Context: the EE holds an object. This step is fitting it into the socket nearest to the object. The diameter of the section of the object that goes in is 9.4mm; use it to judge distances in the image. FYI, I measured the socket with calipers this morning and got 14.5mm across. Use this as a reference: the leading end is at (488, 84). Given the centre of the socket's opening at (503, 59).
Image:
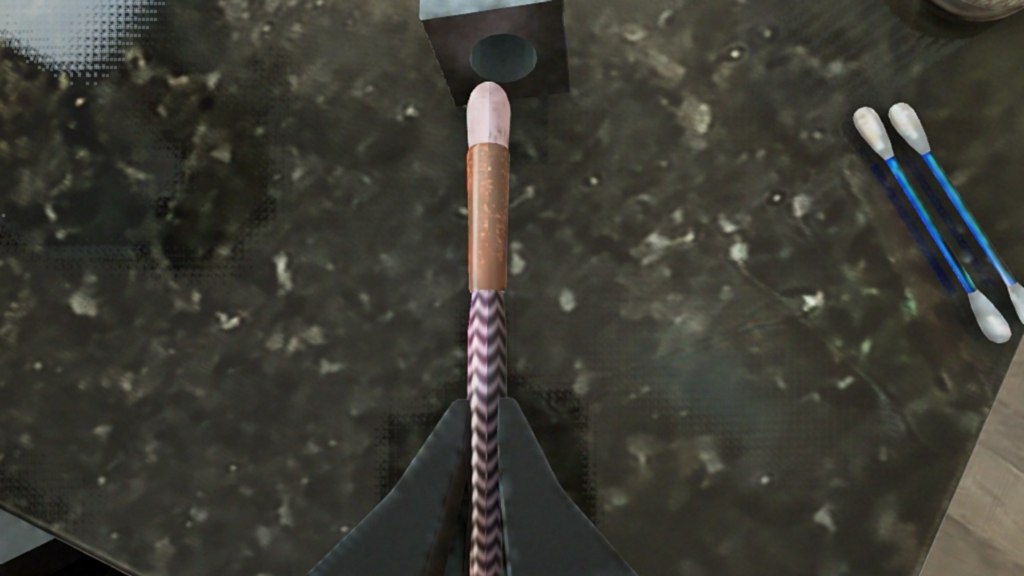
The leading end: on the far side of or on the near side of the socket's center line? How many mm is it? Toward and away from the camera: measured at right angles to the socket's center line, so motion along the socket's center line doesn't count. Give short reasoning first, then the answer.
Leading end at (488, 84), socket at (503, 59)
Gap along the axis ≈ 3.6 mm
Pushed straight in, it lands at (488, 70)
Its miss has a component of 11.3 px to the far side
Scale that way ≈ 3.24 px/mm
Offset = 11.3 / 3.24 = 3.5 mm
So: Far side, 3.5 mm
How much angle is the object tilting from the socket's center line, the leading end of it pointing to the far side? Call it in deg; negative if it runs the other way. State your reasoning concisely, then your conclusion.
If it were straight, the object would be seen about 50° from end-on
It's seen about 60° from end-on
Its tail end leans 60 - 50 = 10° to the far side, so its leading end points to the near side
So: -10
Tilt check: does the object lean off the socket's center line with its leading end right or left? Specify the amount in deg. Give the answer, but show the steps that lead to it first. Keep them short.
Leading end at (488, 84)
50 mm back along its center line: (487, 308)
If it were straight, that would be at (491, 299)
The difference has a component of 4.6 px left
At about 5.03 px/mm, that's 4.6 / 5.03 = 0.9 mm
Its tail end leans asin(0.9 / 50) = 1° that way, so its leading end points right
So: Right, 1°
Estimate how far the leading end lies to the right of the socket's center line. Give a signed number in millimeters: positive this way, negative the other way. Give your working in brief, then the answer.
Leading end at (488, 84), socket at (503, 59)
Gap along the axis ≈ 3.6 mm
Pushed straight in, it lands at (488, 70)
Its miss has a component of 14.7 px left
Scale that way ≈ 4.54 px/mm
Offset = 14.7 / 4.54 = 3.2 mm
So: -3.2
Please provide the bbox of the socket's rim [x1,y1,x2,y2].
[469, 34, 536, 82]
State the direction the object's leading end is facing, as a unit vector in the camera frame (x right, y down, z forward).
[0.00, -0.99, 0.16]
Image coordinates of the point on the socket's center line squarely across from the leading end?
(503, 72)
